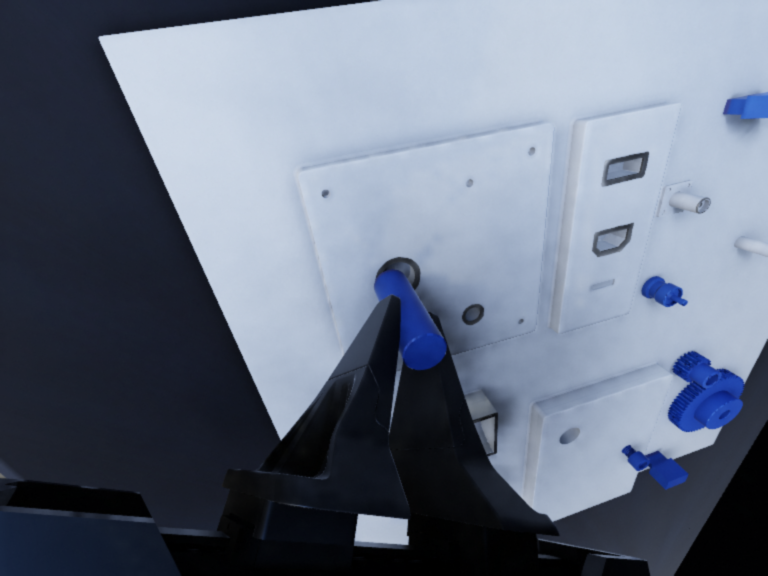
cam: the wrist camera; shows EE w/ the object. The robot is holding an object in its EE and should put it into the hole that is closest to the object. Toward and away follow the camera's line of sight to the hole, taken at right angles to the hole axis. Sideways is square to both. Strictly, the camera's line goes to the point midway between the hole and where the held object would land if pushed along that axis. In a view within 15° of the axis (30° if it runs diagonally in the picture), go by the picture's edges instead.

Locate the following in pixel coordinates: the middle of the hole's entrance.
(398, 279)
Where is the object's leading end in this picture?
(390, 284)
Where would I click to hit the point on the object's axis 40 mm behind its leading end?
(416, 336)
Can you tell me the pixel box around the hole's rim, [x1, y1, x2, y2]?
[380, 262, 415, 295]
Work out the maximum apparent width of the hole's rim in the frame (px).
37 px
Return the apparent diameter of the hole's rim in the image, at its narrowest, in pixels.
31 px
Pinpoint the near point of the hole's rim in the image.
(389, 265)
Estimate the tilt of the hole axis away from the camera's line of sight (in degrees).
31°
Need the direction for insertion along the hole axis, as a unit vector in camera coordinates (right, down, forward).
[-0.24, -0.45, 0.86]
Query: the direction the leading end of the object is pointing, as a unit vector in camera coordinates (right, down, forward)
[-0.22, -0.49, 0.85]
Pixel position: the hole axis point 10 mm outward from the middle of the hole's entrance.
(404, 288)
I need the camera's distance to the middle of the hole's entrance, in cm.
16.1 cm
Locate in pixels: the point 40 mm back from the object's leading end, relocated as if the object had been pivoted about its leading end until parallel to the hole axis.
(419, 333)
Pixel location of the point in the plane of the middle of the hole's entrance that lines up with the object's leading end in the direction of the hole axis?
(389, 283)
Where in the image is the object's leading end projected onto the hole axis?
(398, 280)
